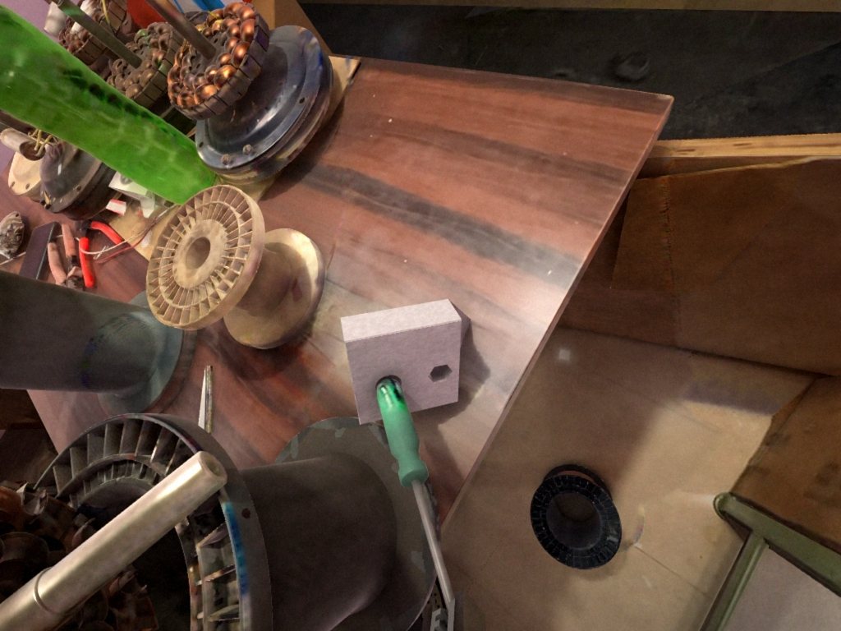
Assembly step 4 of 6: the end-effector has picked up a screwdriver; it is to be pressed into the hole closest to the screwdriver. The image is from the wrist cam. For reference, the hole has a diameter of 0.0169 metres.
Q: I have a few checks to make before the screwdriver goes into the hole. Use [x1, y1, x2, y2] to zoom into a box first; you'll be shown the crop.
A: [320, 330, 440, 450]
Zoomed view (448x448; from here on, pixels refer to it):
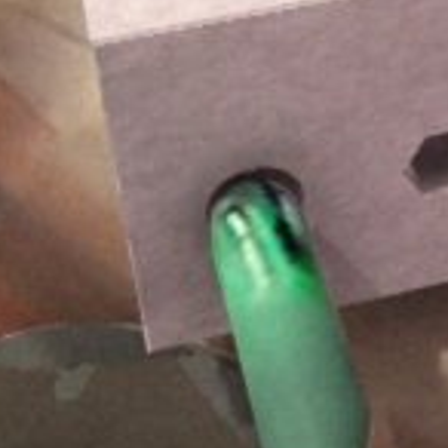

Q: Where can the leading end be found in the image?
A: [250, 203]

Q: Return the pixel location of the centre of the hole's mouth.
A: [255, 205]

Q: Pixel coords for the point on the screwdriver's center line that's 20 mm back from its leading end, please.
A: [277, 292]

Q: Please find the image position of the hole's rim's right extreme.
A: [304, 190]

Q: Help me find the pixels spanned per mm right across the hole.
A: 6.0

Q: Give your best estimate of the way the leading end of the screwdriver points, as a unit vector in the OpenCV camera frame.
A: [-0.28, -0.52, 0.81]

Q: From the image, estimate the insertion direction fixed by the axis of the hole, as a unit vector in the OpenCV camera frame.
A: [-0.27, -0.54, 0.80]

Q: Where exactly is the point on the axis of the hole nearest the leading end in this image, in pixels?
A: [258, 215]

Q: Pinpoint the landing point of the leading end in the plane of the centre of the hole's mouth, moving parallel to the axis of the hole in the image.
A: [248, 194]

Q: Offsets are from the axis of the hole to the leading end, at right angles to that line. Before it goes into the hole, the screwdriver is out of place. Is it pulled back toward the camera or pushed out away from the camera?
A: Pulled back

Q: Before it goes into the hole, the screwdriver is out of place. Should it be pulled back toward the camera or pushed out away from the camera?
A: Pushed out

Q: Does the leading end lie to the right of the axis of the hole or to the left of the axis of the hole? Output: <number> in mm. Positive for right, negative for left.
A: -1
